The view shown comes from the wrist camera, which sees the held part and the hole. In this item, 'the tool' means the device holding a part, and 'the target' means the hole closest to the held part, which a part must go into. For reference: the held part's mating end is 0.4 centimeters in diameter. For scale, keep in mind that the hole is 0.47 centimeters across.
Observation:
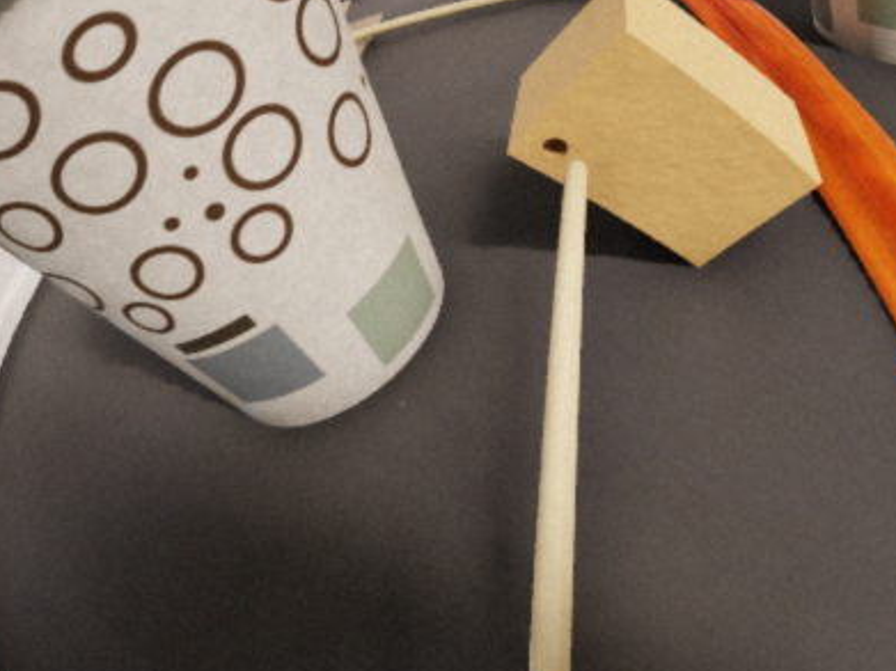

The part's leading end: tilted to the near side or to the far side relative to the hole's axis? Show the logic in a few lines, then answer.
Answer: Leading end at [576, 164]
50 mm back along its center line: [562, 388]
If it were straight, that would be at [566, 381]
The difference has a component of 7.4 px to the far side
At about 4.41 px/mm, that's 7.4 / 4.41 = 1.7 mm
Its back end leans asin(1.7 / 50) = 2° that way, so its leading end points to the near side
So: near side

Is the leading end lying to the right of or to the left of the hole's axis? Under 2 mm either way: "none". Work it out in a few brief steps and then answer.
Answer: Leading end at [576, 164], hole at [555, 148]
Gap along the axis ≈ 5.4 mm
Pushed straight in, it lands at [577, 148]
Its miss has a component of 22.4 px right
Scale that way ≈ 5.61 px/mm
Offset = 22.4 / 5.61 = 4.0 mm
So: right

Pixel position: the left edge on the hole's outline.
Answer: [541, 147]

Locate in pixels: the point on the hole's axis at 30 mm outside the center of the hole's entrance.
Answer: [545, 253]
